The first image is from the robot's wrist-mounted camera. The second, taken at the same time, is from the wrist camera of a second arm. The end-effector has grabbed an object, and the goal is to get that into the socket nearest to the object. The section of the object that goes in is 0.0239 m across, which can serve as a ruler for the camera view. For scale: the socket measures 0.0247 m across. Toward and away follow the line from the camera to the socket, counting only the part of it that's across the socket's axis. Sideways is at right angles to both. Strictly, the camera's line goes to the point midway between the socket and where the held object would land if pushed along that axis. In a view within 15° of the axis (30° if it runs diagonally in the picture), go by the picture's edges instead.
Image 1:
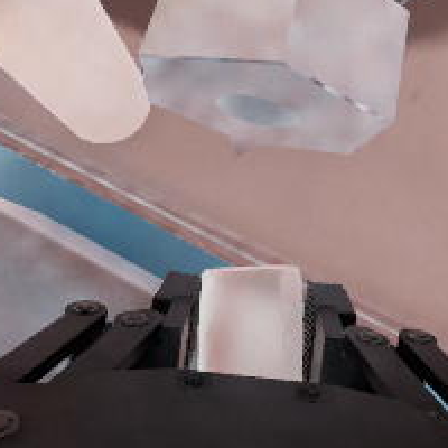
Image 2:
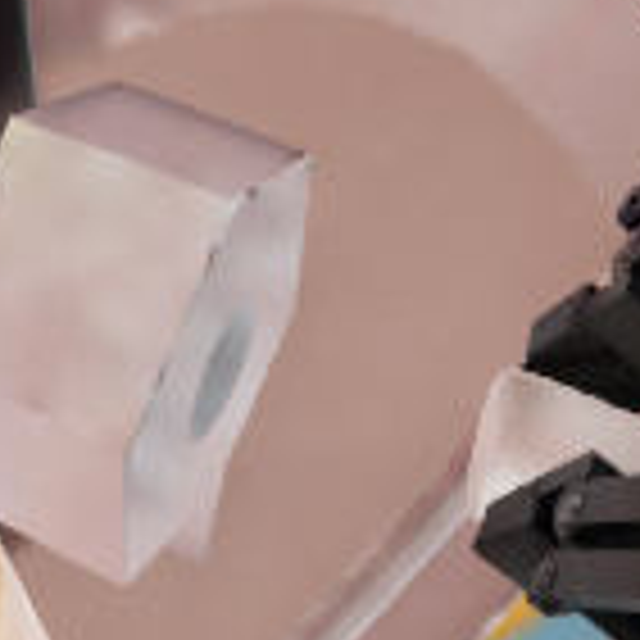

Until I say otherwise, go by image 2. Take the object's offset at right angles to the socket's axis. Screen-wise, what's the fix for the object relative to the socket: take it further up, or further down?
Take it further down on the screen.
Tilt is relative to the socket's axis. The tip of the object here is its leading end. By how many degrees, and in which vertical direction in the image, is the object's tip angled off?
10° down
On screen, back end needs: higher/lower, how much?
Lower, 10°
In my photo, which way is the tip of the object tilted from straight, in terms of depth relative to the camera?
Toward the camera
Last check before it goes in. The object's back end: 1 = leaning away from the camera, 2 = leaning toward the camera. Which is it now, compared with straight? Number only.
1
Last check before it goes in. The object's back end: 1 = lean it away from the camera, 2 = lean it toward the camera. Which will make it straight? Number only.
2
